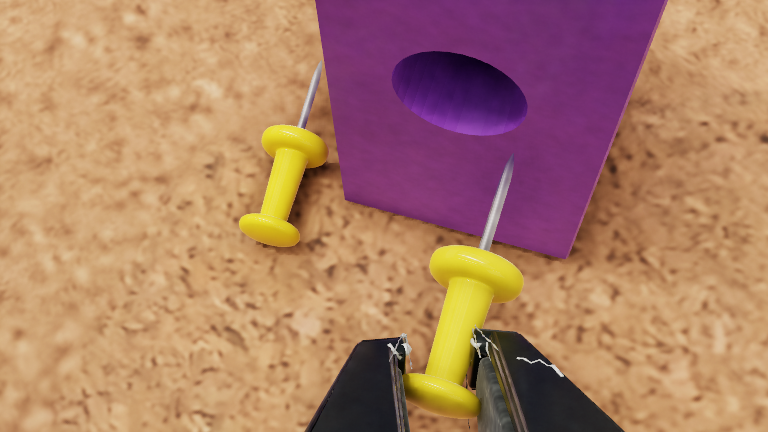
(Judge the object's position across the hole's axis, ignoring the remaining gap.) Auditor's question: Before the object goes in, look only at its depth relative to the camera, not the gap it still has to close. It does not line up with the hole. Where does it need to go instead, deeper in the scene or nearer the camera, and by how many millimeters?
Nearer the camera, 2 mm

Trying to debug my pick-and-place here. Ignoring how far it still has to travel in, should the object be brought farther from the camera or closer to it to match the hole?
Closer

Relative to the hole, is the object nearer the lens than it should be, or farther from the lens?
Farther

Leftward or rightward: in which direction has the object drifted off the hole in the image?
Rightward

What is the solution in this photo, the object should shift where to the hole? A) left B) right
A

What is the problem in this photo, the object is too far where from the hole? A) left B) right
B
